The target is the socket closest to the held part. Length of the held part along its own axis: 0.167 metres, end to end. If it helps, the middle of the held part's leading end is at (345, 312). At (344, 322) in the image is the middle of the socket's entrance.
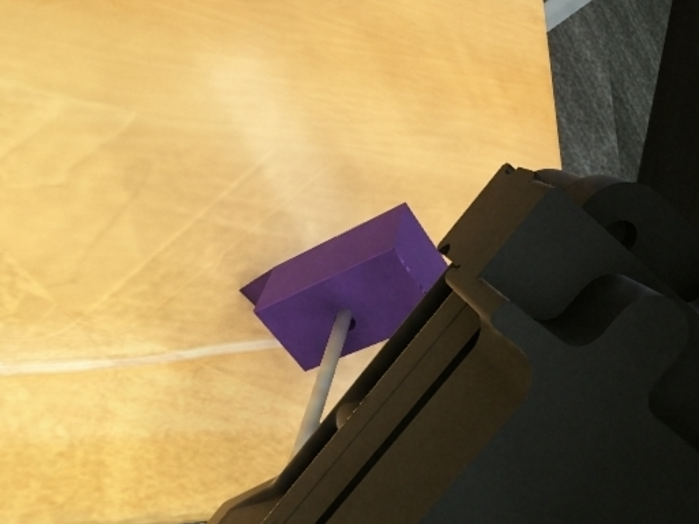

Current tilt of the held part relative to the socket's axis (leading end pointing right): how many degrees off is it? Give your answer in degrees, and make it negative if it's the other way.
0
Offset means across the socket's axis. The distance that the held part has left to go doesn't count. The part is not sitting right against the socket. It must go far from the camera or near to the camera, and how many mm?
Far from the camera, by 6.8 mm.
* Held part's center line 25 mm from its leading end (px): (329, 362)
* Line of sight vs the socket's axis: 41 degrees
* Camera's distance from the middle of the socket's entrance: 23.9 cm
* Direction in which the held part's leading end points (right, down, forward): [0.18, -0.60, 0.78]
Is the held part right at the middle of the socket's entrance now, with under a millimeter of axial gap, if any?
No
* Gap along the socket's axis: 3.0 mm
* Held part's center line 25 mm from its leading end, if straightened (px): (329, 364)
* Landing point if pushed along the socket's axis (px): (347, 306)
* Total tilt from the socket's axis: 2 degrees
